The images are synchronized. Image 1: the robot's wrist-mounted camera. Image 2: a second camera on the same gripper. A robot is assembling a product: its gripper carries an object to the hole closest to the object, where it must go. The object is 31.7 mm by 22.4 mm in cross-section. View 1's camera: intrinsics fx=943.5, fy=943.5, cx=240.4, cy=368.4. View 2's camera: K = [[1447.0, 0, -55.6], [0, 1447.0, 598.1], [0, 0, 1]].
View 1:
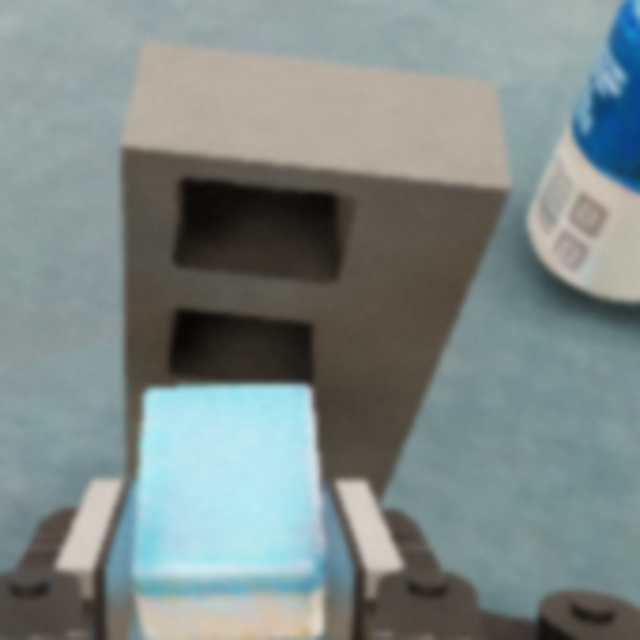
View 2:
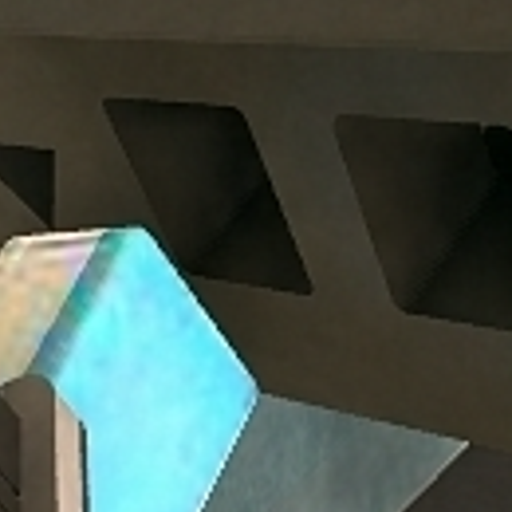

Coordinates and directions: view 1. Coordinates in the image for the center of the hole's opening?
(244, 350)
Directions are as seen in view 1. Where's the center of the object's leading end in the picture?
(229, 420)
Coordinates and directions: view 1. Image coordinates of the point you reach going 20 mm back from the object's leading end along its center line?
(230, 502)
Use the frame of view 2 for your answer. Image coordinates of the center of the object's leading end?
(138, 310)
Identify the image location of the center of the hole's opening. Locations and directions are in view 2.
(209, 198)
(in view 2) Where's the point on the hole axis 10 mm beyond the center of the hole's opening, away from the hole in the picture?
(167, 252)
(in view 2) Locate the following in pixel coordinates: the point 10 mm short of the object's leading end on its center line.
(104, 373)
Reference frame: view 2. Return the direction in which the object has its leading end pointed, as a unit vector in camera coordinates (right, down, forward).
[0.46, -0.84, 0.28]
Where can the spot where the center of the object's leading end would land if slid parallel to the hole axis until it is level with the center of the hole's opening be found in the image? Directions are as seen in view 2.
(229, 190)
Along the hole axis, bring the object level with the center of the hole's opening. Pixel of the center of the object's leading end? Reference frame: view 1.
(236, 337)
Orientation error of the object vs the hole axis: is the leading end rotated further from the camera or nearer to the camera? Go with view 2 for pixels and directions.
further
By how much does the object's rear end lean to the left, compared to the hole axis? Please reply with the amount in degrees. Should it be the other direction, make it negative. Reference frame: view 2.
-8
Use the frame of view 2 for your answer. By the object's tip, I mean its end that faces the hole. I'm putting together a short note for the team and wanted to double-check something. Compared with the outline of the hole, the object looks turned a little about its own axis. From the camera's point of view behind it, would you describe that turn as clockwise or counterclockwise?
Counterclockwise
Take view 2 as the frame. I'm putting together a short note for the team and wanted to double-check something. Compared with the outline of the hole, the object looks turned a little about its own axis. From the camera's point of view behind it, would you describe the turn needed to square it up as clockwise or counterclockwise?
Clockwise
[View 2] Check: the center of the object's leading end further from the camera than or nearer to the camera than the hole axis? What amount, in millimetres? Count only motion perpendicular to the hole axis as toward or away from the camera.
4.3 mm nearer
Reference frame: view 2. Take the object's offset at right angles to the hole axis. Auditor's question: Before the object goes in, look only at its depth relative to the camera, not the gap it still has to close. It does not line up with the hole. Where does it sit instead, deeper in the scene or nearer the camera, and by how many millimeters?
Nearer the camera, 4.3 mm
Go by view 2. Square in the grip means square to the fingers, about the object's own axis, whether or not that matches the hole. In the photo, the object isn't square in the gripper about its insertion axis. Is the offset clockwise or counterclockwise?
Counterclockwise
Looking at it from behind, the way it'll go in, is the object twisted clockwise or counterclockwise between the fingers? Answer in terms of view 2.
counterclockwise
